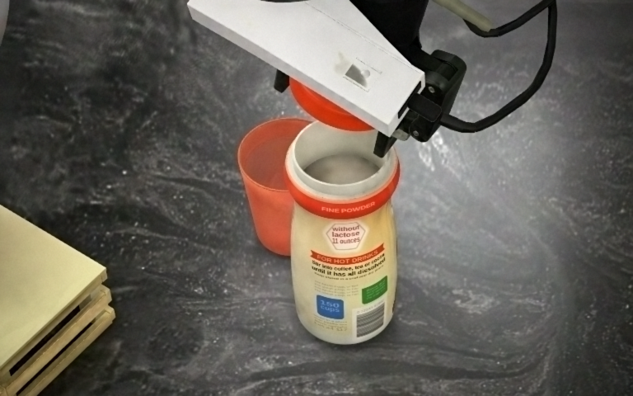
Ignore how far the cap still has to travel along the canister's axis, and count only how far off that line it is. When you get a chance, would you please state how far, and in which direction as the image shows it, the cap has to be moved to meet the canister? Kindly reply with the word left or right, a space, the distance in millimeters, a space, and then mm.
left 3.7 mm
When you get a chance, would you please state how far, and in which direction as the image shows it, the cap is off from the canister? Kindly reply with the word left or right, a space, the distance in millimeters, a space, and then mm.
right 3.7 mm
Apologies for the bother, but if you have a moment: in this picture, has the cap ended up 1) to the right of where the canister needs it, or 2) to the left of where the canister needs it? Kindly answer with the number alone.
1
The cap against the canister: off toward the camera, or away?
away
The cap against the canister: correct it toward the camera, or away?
toward the camera
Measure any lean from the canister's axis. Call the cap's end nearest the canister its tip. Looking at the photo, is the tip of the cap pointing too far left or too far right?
It's pointing too far left.
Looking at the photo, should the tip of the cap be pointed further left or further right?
It should be pointed further right.
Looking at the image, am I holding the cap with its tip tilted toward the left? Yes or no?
Yes
